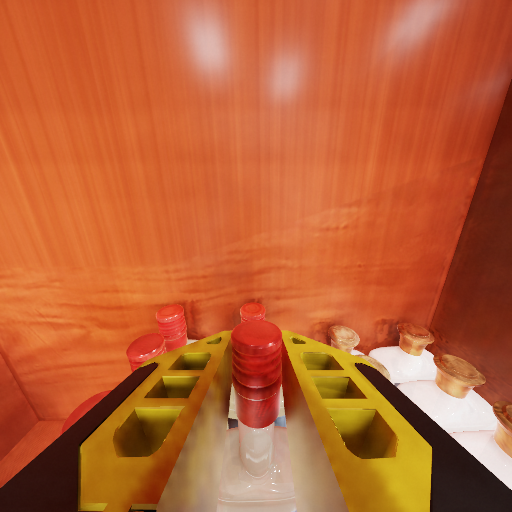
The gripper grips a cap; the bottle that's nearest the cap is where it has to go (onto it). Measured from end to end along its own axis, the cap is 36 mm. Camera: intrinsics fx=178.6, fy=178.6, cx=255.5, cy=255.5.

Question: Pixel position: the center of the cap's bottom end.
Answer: (257, 405)
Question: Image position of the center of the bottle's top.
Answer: (255, 410)
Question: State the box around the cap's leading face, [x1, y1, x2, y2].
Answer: [234, 386, 279, 430]
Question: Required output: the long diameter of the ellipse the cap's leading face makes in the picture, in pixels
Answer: 45
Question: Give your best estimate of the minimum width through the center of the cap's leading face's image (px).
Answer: 43
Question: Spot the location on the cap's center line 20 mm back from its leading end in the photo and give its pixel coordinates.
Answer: (256, 365)
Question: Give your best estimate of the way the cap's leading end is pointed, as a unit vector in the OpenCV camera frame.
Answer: [0.01, 0.99, 0.12]
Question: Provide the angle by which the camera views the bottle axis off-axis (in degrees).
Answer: 31.6
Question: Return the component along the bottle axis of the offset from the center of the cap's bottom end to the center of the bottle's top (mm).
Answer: 9.1
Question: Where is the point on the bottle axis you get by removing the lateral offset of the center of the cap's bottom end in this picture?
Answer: (255, 397)
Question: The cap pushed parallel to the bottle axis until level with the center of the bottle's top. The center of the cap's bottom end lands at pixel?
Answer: (257, 418)
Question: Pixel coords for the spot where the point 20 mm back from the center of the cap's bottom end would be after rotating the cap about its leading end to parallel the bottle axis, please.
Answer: (256, 372)
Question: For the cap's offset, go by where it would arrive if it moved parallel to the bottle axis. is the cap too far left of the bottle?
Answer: no
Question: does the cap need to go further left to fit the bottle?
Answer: yes
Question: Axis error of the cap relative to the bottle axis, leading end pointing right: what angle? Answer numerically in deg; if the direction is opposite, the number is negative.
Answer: -0.6
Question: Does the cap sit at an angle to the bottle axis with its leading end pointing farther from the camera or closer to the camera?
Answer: closer
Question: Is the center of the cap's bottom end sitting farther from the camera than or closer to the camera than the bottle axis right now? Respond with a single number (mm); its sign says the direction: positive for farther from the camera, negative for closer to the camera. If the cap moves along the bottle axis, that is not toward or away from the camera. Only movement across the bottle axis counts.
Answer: -3.7
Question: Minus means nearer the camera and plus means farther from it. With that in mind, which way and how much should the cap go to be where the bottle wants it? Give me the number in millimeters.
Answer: +3.7 mm
